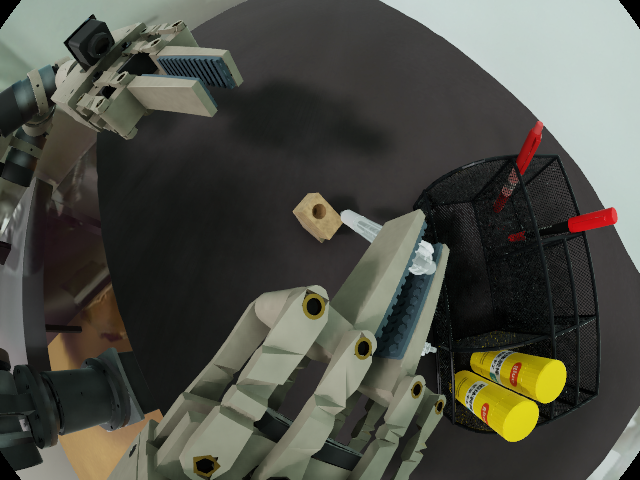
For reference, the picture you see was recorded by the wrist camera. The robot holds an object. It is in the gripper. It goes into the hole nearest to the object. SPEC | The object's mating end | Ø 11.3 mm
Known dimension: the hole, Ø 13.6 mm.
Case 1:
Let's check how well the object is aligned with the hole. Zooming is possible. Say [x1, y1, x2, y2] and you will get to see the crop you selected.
[300, 160, 400, 260]
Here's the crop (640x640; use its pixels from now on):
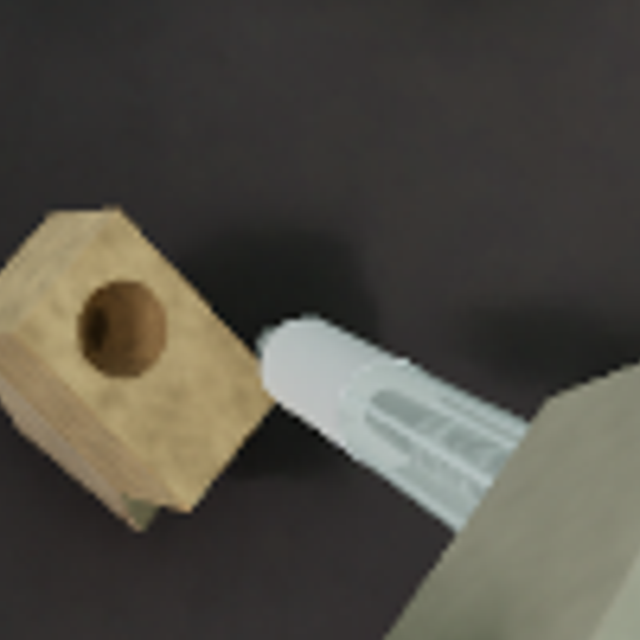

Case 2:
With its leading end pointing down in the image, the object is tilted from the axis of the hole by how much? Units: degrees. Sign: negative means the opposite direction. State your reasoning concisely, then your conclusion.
Leading end at [272, 344]
50 mm back along its center line: [376, 406]
If it were straight, that would be at [512, 364]
The difference has a component of 52.3 px down in the image
At about 9.13 px/mm, that's 52.3 / 9.13 = 5.7 mm
Its back end leans asin(5.7 / 50) = 7° that way, so its leading end points up in the image
Final answer: -7

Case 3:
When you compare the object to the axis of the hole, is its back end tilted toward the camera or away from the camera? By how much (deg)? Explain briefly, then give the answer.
Leading end at [272, 344]
50 mm back along its center line: [376, 406]
If it were straight, that would be at [512, 364]
The difference has a component of 115.6 px toward the camera
At about 7.1 px/mm, that's 115.6 / 7.1 = 16.3 mm
Its back end leans asin(16.3 / 50) = 19° that way, so its leading end points away from the camera
Final answer: Toward, 19°

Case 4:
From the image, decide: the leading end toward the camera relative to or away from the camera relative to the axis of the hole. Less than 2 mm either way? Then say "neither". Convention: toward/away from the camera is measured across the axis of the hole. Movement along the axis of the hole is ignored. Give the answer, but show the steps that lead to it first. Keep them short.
Leading end at [272, 344], hole at [123, 329]
Gap along the axis ≈ 8.1 mm
Pushed straight in, it lands at [241, 342]
Its miss has a component of 118.2 px away from the camera
Scale that way ≈ 6.33 px/mm
Offset = 118.2 / 6.33 = 18.7 mm
Final answer: Away
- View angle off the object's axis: 15°
